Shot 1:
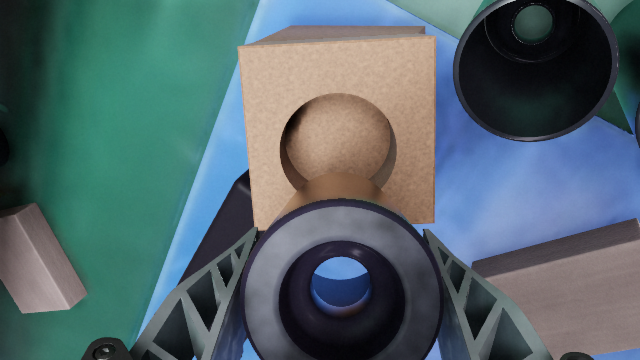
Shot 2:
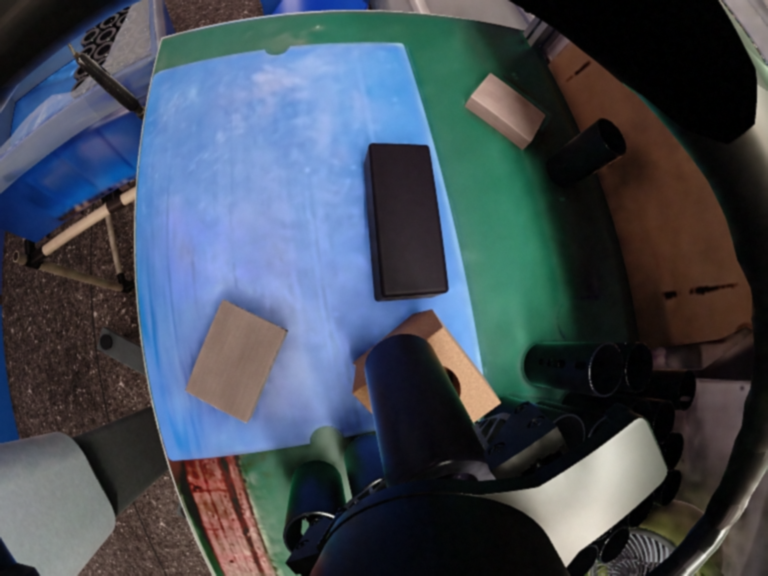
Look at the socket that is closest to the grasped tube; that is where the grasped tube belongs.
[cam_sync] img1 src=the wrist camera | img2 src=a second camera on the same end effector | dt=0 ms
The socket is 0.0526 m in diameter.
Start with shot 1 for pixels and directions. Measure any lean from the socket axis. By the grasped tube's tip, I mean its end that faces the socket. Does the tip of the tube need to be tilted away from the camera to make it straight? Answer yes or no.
no
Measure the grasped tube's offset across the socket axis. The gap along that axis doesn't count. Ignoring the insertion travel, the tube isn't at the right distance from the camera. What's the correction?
Bring it closer to the camera.
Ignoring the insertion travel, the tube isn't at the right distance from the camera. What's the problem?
It's too far from the camera.
